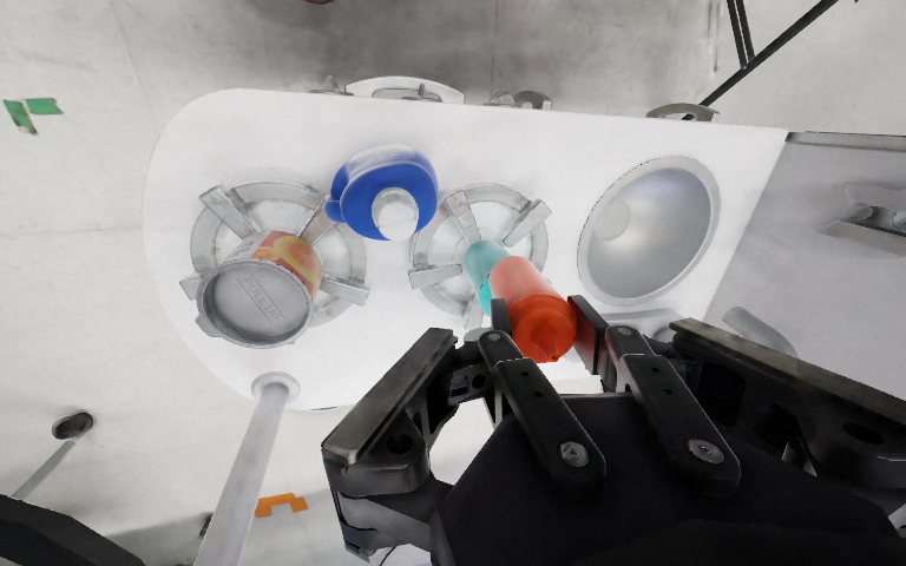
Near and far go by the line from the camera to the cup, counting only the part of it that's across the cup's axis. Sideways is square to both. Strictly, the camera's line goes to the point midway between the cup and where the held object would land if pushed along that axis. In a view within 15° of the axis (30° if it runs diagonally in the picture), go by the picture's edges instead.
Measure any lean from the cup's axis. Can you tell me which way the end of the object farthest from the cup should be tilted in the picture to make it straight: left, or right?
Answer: Right
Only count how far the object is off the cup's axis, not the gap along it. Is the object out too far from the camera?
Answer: No
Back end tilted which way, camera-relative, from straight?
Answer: Toward the camera.
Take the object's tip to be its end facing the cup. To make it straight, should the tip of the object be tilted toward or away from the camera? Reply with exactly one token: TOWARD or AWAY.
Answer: TOWARD
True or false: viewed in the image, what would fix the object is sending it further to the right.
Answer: False
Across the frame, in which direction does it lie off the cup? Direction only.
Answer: right
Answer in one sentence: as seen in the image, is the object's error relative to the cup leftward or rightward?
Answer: Its error is rightward.
